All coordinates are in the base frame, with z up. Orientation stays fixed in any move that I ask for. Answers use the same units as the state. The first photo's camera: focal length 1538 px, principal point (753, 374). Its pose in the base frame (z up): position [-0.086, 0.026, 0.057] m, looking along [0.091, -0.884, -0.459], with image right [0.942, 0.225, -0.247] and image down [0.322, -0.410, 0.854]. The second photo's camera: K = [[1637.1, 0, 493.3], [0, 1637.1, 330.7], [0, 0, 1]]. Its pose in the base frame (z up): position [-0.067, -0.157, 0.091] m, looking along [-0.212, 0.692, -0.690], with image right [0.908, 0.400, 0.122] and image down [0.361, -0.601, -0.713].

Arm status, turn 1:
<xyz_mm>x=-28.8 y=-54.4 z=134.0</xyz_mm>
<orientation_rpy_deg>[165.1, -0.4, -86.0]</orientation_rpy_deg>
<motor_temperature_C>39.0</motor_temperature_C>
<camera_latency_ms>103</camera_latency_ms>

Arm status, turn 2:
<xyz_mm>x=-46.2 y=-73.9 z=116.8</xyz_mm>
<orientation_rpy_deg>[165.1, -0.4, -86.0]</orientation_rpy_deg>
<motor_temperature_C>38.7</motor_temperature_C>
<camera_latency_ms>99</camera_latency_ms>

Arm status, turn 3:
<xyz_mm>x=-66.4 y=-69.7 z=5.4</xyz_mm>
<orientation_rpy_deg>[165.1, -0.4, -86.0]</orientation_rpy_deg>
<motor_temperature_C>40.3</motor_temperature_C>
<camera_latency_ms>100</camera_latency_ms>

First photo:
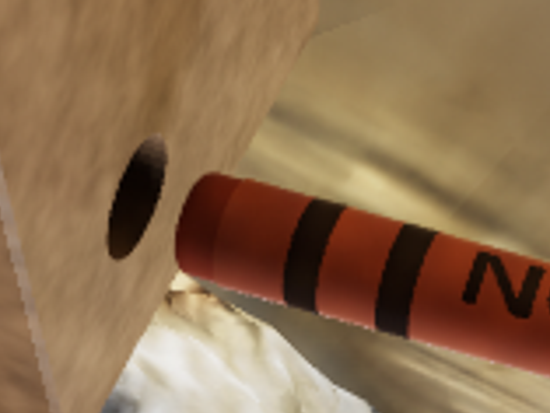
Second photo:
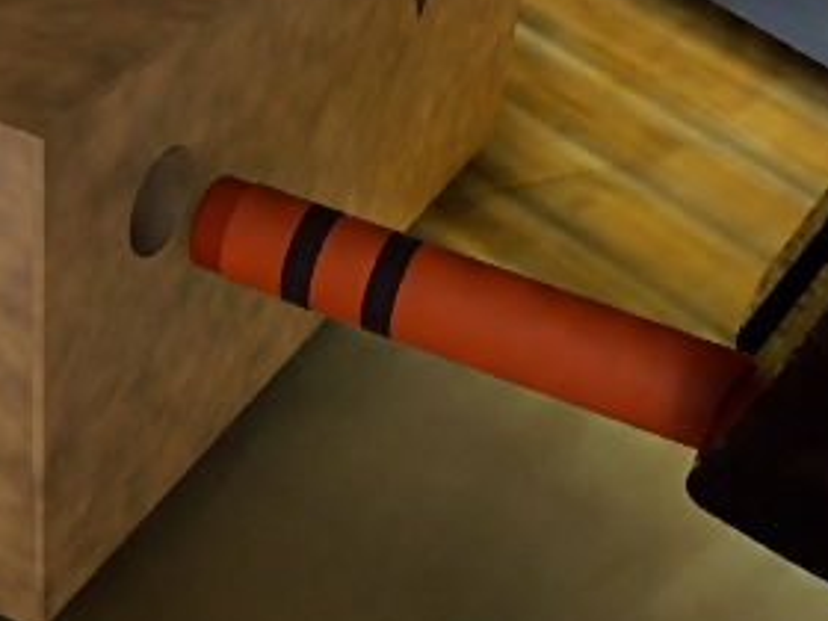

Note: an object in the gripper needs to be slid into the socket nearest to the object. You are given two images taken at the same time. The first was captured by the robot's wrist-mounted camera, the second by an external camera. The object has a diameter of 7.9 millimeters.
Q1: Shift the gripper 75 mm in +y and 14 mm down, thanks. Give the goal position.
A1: x=-66.4 y=5.3 z=-8.6

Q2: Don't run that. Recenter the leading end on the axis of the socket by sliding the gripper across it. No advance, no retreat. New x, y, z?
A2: x=-66.4 y=-69.5 z=5.1

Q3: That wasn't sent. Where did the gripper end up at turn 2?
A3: x=-46.2 y=-73.9 z=116.8
